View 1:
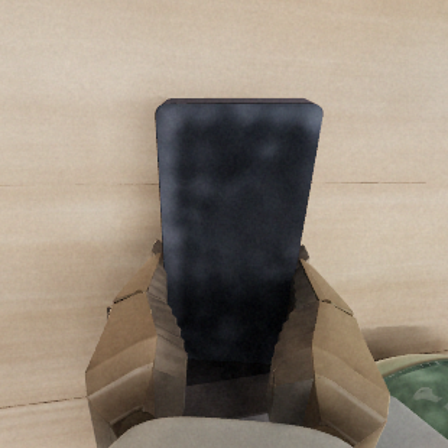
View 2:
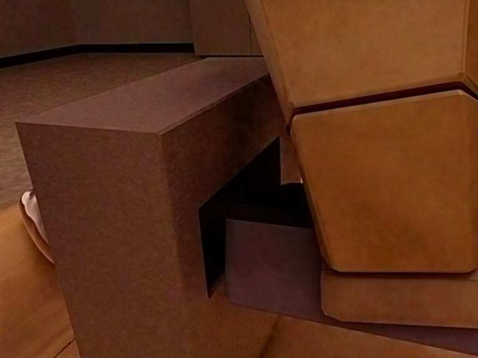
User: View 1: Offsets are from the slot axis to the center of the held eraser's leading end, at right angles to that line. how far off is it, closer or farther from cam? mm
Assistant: farther, 8 mm

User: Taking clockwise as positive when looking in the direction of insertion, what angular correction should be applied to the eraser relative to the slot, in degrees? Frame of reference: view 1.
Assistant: -18°

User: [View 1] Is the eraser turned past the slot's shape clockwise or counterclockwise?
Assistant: clockwise

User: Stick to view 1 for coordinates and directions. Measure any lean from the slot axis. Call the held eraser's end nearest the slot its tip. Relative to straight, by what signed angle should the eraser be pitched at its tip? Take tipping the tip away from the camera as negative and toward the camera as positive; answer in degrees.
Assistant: +3°
